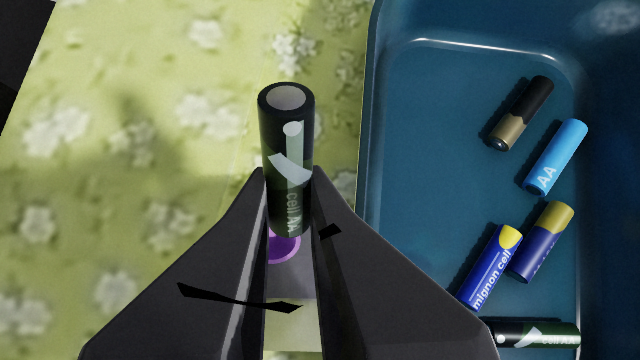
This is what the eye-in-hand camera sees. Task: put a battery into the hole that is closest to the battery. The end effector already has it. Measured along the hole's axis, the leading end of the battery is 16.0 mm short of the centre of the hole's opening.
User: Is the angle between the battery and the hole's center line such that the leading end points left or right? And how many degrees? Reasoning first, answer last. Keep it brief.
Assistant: Leading end at [289, 223]
50 mm back along its center line: [286, 98]
If it were straight, that would be at [279, 90]
The difference has a component of 5.5 px right
At about 4.21 px/mm, that's 5.5 / 4.21 = 1.3 mm
Its back end leans asin(1.3 / 50) = 1° that way, so its leading end points left
Final answer: 1° left
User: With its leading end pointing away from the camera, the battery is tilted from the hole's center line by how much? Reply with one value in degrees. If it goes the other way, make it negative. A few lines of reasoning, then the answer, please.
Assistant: If it were straight, the battery would be seen about 40° from end-on
It's seen about 36° from end-on
Its back end leans 40 - 36 = 4° toward the camera, so its leading end points away from the camera
Final answer: 4
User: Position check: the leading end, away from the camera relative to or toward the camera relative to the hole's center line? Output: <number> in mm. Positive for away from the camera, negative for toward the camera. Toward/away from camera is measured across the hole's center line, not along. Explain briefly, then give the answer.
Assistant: Leading end at [289, 223], hole at [273, 240]
Gap along the axis ≈ 16.0 mm
Pushed straight in, it lands at [291, 252]
Its miss has a component of 14.1 px toward the camera
Scale that way ≈ 2.3 px/mm
Offset = 14.1 / 2.3 = 6.1 mm
Final answer: -6.1
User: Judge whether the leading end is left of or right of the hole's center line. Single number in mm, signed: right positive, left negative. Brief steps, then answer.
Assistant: Leading end at [289, 223], hole at [273, 240]
Gap along the axis ≈ 16.0 mm
Pushed straight in, it lands at [291, 252]
Its miss has a component of 17.2 px right
Scale that way ≈ 2.85 px/mm
Offset = 17.2 / 2.85 = 6.0 mm
Final answer: 6.0
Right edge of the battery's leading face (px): [309, 221]
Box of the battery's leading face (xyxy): [269, 208, 309, 239]
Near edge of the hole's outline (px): [274, 259]
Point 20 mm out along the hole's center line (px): [268, 203]
